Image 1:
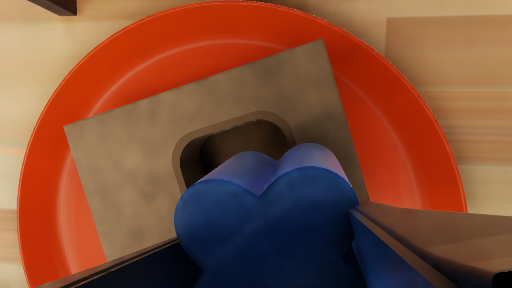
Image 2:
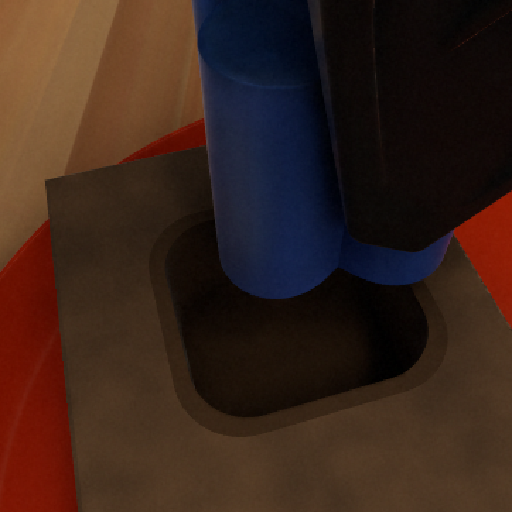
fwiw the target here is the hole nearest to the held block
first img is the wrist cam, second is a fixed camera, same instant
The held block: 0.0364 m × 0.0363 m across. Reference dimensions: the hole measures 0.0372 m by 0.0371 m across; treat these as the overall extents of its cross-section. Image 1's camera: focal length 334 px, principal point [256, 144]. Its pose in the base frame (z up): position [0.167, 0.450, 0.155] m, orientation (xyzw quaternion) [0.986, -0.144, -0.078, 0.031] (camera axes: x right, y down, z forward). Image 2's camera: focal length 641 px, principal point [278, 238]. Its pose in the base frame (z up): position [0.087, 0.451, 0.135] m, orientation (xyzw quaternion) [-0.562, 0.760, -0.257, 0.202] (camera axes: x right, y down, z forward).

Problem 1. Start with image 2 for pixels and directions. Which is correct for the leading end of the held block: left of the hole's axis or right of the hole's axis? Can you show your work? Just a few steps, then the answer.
Leading end at [322, 202], hole at [290, 292]
Gap along the axis ≈ 5.4 mm
Pushed straight in, it lands at [321, 222]
Its miss has a component of 28.3 px right
Scale that way ≈ 6.02 px/mm
Offset = 28.3 / 6.02 = 4.7 mm
So: Right
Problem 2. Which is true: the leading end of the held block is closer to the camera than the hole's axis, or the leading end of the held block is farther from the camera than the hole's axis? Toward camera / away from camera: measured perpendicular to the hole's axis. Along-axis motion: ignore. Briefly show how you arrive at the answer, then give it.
Image 2: leading end at [322, 202], hole at [290, 292]
Image 1: leading end at [283, 204], hole at [240, 182]
Let g be the gap along the axis, d the offset away from image 2's camera, and s the offset to the right in image 2
s ≈ 4.7 mm
In image 2 it looks 15.0 mm out along the axis: 0.55 g + 0.83 d - 0.03 s = 15.0
In image 1 it looks -4.3 mm out along the axis: 0.27 g - 0.63 d + 0.73 s = -4.3
Solving: g = 5.5 mm, d = 14.6 mm
So: Farther
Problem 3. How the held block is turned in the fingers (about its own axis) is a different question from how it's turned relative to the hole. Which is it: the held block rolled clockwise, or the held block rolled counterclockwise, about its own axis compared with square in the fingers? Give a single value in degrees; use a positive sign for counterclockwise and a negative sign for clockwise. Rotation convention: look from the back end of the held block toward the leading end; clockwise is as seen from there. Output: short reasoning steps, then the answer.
Across its leading end, its midline runs from [213, 212] to [427, 191]
Square in the fingers, that would run from [215, 221] to [423, 184]
So it's rolled about 6° clockwise
So: -6
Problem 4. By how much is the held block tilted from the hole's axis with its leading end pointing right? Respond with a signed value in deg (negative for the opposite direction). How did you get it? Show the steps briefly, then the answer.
Leading end at [322, 202]
10 mm back along its center line: [326, 159]
If it were straight, that would be at [324, 159]
The difference has a component of 2.0 px right
At about 6.49 px/mm, that's 2.0 / 6.49 = 0.3 mm
Its back end leans asin(0.3 / 10) = 2° that way, so its leading end points left
So: -2
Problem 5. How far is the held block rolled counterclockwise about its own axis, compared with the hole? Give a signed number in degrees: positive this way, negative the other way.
-9
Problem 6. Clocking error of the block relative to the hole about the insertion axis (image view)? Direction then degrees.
CW 9 deg
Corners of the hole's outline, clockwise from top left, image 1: [172, 144], [278, 111], [311, 222], [205, 249]
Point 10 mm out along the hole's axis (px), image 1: [234, 189]
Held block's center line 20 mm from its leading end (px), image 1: [278, 228]
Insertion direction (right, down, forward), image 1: [0.15, -0.08, 0.99]
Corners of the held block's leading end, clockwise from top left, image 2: [205, 137], [399, 119], [460, 279], [223, 306]
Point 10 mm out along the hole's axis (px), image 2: [290, 254]
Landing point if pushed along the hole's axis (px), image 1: [284, 200]
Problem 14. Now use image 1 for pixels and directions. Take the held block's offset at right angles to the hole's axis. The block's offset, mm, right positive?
14.4 mm
